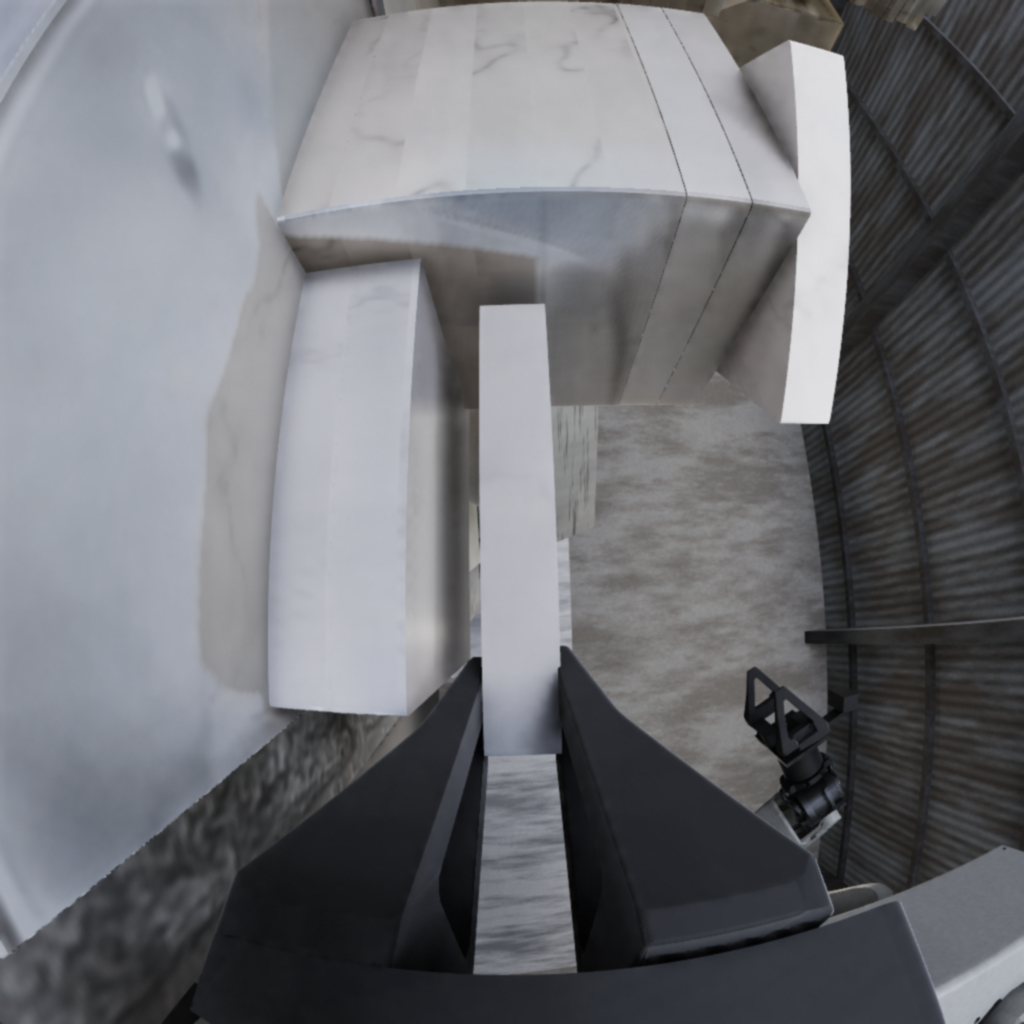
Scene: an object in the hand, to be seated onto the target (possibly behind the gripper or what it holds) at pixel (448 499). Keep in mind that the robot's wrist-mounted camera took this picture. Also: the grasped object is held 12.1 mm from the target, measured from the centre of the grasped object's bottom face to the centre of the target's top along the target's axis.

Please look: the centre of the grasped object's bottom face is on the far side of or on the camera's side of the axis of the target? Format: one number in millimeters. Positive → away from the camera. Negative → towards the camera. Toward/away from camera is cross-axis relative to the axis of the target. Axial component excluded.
5

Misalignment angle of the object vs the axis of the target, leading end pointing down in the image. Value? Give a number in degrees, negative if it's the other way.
0

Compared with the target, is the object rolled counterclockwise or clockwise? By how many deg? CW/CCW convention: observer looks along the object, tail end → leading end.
1° clockwise

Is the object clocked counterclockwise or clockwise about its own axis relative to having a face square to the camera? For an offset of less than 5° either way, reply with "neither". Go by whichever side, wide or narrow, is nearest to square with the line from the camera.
Clockwise

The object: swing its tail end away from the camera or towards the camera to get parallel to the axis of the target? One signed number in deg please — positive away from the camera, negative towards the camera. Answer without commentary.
-1
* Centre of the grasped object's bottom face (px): (494, 537)
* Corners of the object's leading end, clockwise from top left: (478, 287), (499, 433), (504, 684), (484, 757)
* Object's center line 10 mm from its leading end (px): (528, 536)
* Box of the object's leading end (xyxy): [478, 287, 504, 757]
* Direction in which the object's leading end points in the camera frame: [-1.00, 0.03, 0.02]
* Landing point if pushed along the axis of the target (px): (452, 538)
